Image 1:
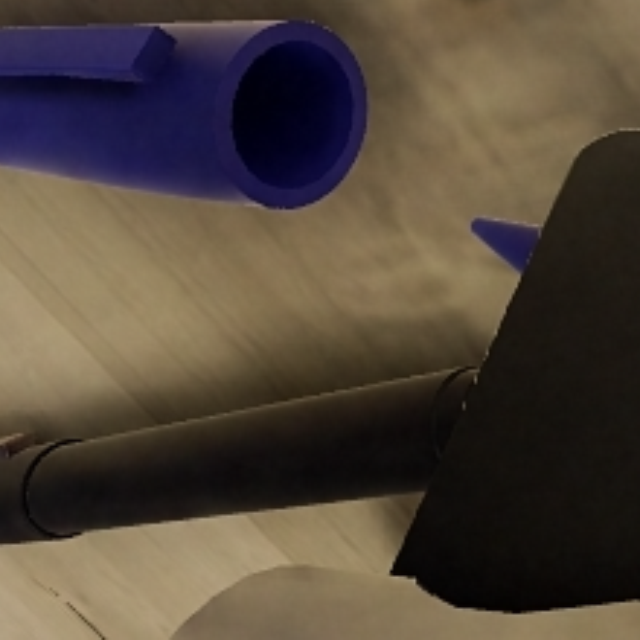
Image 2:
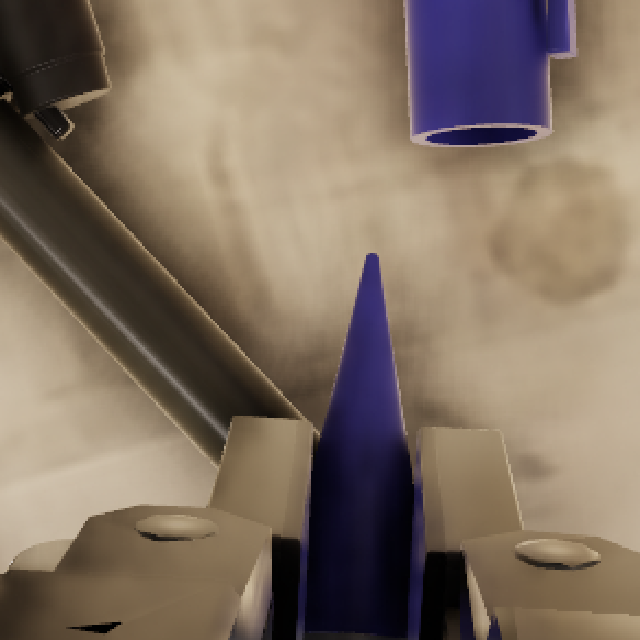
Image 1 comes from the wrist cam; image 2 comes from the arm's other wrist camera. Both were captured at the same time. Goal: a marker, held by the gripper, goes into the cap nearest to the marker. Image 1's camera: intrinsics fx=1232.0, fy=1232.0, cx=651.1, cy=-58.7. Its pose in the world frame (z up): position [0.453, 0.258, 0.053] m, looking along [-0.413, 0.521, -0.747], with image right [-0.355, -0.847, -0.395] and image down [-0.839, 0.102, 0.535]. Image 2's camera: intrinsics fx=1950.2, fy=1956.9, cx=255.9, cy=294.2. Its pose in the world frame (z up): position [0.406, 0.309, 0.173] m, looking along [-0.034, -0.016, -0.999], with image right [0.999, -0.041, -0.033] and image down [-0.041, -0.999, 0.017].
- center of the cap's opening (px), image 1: [295, 114]
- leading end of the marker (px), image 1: [475, 224]
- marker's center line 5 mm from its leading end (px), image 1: [528, 248]
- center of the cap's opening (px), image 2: [481, 136]
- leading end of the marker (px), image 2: [372, 253]
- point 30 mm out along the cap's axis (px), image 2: [498, 498]
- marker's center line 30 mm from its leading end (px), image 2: [355, 614]
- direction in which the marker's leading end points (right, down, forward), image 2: [0.06, -0.96, 0.27]
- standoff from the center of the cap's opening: 9 mm
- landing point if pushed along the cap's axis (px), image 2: [367, 143]
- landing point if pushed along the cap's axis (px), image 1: [374, 212]
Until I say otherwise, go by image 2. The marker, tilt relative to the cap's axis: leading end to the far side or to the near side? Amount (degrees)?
far side, 11°
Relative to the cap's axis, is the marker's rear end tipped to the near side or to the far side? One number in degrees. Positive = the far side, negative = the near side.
-11
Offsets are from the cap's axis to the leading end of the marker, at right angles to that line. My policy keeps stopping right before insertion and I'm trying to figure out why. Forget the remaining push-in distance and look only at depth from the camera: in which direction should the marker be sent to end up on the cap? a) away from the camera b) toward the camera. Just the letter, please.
b
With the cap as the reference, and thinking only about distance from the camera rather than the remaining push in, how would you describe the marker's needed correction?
Closer to the camera
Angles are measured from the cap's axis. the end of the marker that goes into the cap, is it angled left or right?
right
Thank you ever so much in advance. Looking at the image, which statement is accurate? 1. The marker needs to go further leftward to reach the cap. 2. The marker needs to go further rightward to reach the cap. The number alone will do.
2
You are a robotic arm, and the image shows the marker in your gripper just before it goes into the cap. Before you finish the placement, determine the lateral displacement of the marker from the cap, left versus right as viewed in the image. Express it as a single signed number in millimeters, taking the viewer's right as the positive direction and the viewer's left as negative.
-10 mm
